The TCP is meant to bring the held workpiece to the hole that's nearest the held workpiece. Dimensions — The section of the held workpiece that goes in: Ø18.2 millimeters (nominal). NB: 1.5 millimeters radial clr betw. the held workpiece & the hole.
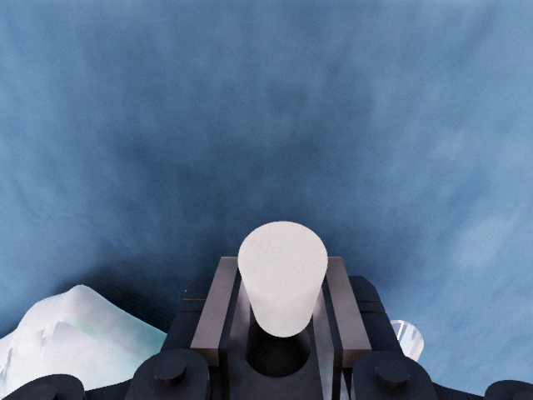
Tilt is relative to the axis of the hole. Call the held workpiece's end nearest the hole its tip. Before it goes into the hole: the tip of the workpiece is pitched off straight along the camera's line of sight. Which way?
Away from the lens

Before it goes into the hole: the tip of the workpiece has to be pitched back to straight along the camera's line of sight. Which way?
Toward the lens

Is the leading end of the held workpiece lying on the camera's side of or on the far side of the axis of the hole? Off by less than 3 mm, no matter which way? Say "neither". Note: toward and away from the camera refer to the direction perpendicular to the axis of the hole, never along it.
neither

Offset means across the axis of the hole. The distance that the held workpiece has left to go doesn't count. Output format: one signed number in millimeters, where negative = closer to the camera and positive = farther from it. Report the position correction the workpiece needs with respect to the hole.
1.7

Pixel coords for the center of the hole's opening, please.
(276, 343)

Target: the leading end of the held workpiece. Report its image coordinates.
(282, 309)

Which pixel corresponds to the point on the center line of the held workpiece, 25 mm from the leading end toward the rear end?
(282, 261)

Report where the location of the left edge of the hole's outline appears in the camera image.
(242, 344)

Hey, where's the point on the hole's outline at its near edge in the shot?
(277, 377)

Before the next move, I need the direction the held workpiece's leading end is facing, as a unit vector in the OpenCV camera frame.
[0.04, 0.65, 0.76]

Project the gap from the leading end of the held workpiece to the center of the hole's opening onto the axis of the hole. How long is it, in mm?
20.4 mm

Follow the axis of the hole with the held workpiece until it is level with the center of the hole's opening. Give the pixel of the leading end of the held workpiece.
(283, 349)

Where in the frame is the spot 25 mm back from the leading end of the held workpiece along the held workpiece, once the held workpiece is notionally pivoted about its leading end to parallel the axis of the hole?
(282, 245)

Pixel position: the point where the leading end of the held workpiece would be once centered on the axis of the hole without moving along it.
(275, 304)
